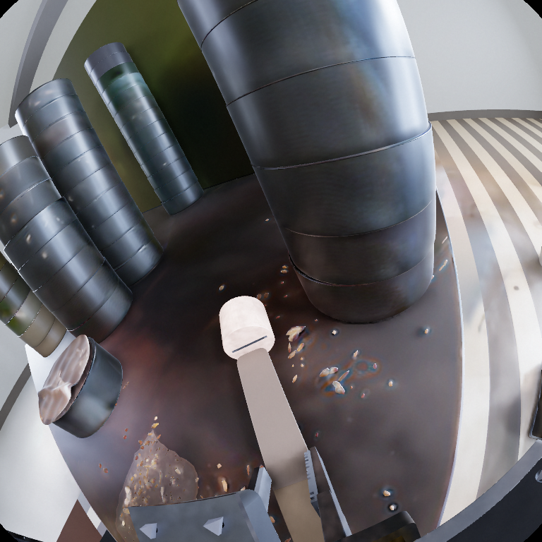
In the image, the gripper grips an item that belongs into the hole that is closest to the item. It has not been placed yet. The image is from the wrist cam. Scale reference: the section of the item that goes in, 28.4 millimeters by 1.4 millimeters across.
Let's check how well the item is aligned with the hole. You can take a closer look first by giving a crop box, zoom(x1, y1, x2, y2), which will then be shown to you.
zoom(190, 320, 340, 470)
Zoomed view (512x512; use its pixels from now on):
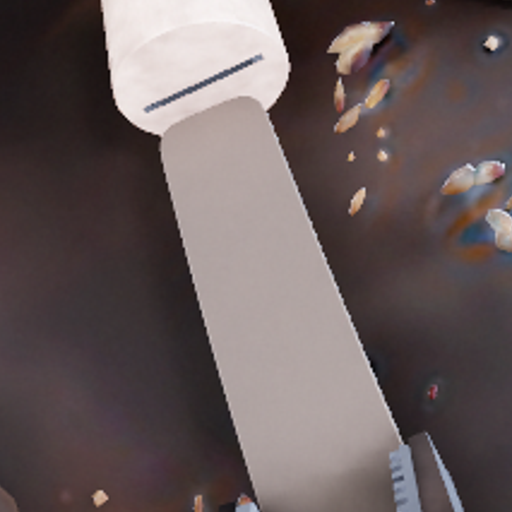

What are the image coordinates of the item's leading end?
(205, 110)

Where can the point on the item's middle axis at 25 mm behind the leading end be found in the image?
(231, 189)

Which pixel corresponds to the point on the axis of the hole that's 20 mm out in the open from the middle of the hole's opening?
(216, 144)

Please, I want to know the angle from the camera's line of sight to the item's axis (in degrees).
51 degrees

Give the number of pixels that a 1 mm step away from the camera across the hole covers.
2.5

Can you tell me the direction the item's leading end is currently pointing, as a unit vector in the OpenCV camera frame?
[-0.29, -0.52, 0.81]

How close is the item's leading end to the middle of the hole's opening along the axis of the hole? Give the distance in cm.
0.89 cm

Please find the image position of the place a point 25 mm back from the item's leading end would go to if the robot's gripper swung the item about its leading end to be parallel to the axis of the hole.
(225, 190)

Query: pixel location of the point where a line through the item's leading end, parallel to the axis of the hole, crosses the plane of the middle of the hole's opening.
(199, 84)

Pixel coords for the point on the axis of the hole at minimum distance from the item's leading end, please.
(208, 110)

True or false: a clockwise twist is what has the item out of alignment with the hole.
True

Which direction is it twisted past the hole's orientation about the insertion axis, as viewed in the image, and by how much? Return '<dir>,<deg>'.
clockwise,6

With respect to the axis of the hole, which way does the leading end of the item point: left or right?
left

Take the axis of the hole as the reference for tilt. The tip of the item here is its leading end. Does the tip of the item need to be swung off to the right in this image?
Yes.

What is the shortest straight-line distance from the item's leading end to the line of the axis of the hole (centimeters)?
0.07 cm
